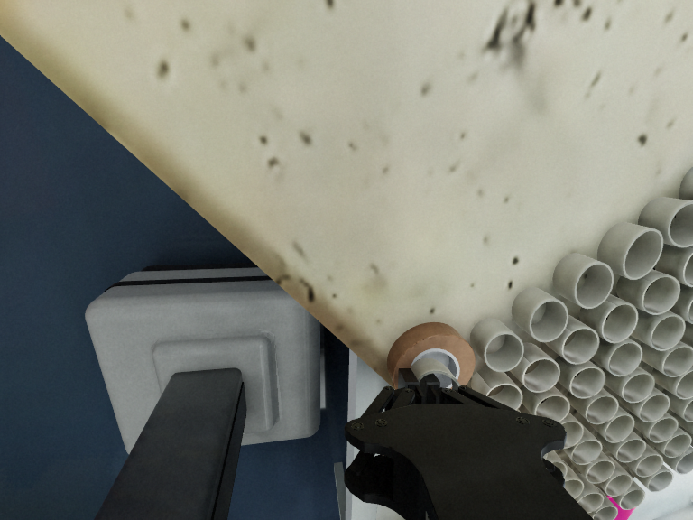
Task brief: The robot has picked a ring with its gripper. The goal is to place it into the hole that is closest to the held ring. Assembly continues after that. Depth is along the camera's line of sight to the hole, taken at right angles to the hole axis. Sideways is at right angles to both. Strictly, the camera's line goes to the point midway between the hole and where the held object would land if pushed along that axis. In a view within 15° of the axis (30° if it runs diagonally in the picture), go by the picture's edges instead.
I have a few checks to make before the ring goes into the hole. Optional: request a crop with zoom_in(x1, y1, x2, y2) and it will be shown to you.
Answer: zoom_in(380, 300, 490, 410)
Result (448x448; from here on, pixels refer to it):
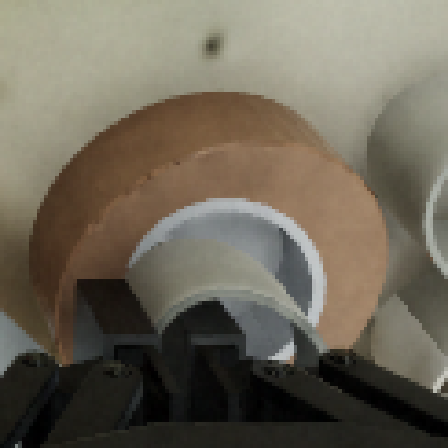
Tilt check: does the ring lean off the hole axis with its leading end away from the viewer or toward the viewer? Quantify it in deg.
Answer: away, 17°
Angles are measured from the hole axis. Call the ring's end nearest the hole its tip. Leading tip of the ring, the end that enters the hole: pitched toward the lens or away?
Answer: Away
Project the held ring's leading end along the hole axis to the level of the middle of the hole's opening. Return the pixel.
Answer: (195, 310)
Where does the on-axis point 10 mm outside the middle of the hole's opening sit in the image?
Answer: (253, 337)
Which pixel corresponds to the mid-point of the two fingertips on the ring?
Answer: (132, 326)
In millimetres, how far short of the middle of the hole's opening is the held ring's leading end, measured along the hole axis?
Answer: 5 mm
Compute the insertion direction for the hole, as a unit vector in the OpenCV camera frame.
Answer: [-0.16, -0.34, 0.93]
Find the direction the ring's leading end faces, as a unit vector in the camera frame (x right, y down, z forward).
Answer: [-0.02, -0.09, 1.00]
